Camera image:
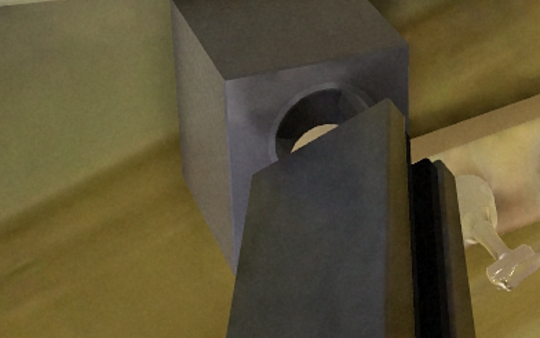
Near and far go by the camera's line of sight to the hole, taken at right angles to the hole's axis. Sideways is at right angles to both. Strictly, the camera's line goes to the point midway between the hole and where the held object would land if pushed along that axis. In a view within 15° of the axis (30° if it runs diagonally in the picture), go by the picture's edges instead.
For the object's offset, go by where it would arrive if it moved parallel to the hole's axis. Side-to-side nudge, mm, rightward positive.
2.4 mm

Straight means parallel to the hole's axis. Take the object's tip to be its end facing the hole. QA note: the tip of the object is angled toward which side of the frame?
Left

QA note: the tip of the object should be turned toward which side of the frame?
Right

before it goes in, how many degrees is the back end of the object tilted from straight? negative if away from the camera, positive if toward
+7°

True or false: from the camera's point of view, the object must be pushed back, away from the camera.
False

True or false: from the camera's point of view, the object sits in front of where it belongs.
False
